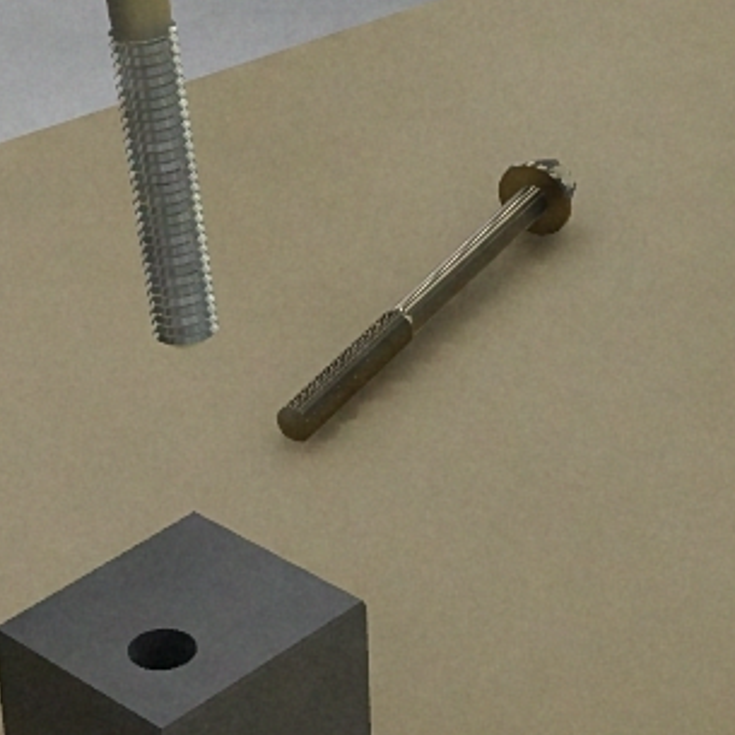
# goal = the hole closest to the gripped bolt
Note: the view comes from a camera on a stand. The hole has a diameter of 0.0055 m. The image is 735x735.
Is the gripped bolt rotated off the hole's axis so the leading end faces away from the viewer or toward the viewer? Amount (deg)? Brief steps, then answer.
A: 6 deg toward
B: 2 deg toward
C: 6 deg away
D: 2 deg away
If it were straight, the gripped bolt would be seen about 60° from end-on
It's seen about 62° from end-on
Its top leans 62 - 60 = 2° away from the viewer, so its leading end points toward the viewer
=> B
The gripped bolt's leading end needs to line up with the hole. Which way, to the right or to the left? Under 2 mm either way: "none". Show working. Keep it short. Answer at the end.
Leading end at [187, 337], hole at [162, 649]
Gap along the axis ≈ 29.3 mm
Pushed straight in, it lands at [209, 664]
Its miss has a component of 45.8 px to the right
Scale that way ≈ 12.87 px/mm
Offset = 45.8 / 12.87 = 3.6 mm
=> left
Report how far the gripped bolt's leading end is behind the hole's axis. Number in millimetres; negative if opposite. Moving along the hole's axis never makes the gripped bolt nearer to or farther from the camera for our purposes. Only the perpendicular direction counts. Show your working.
Leading end at [187, 337], hole at [162, 649]
Gap along the axis ≈ 29.3 mm
Pushed straight in, it lands at [209, 664]
Its miss has a component of 18.1 px toward the viewer
Scale that way ≈ 7.7 px/mm
Offset = 18.1 / 7.7 = 2.4 mm
=> -2.4
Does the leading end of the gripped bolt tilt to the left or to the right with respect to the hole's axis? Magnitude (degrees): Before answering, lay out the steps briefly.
Leading end at [187, 337]
20 mm back along its center line: [150, 84]
If it were straight, that would be at [169, 86]
The difference has a component of 19.4 px to the left
At about 14.55 px/mm, that's 19.4 / 14.55 = 1.3 mm
Its top leans asin(1.3 / 20) = 4° that way, so its leading end points to the right
=> 4 deg right
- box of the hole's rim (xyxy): [127, 628, 197, 670]
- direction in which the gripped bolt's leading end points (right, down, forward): [0.13, 0.87, 0.48]
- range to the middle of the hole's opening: 22.5 cm
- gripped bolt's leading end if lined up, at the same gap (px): [136, 325]
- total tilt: 4 deg
